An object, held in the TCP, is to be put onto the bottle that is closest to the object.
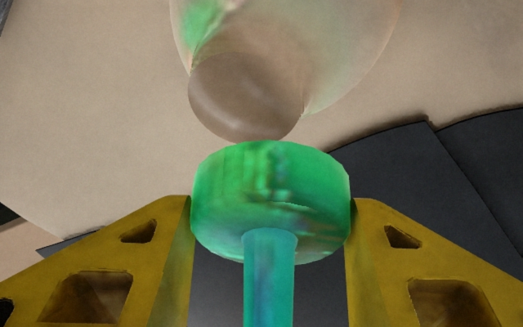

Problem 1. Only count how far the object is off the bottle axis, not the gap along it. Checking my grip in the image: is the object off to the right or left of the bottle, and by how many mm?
Right, 11 mm
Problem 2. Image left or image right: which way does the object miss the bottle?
Image right
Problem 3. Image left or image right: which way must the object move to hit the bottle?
Image left
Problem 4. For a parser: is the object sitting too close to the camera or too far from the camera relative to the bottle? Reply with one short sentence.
It is too far from the camera.
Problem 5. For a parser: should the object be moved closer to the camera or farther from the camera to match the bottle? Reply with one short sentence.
It should be moved closer to the camera.
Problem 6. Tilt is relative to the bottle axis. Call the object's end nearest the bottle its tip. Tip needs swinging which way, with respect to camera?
Away from the camera.
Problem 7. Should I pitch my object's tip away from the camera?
Yes.
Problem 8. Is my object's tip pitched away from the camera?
No.
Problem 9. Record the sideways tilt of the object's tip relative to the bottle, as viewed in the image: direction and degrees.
Left, 12°
